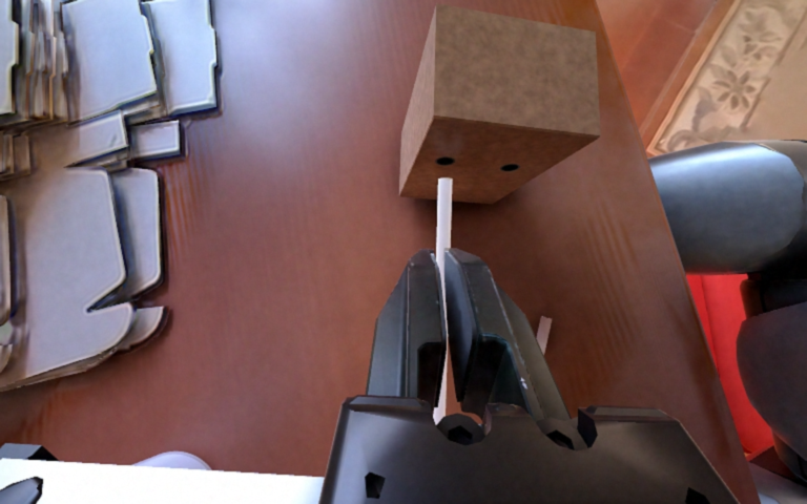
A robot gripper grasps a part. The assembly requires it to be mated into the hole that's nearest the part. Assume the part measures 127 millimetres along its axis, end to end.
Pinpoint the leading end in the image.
(445, 179)
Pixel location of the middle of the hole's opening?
(445, 161)
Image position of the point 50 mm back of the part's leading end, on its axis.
(442, 311)
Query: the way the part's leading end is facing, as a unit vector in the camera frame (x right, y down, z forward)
[0.01, -1.00, -0.09]
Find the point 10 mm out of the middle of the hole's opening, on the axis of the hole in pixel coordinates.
(444, 187)
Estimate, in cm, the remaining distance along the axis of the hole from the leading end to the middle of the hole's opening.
0.68 cm
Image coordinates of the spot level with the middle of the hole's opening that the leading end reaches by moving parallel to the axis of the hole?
(445, 161)
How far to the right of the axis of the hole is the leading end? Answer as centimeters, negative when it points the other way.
0.02
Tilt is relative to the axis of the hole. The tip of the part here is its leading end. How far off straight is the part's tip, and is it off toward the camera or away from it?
12°, toward the camera
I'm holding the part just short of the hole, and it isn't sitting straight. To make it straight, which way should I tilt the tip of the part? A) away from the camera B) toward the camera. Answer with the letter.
A
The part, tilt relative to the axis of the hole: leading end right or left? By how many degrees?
0 degrees
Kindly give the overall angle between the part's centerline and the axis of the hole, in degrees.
12 degrees
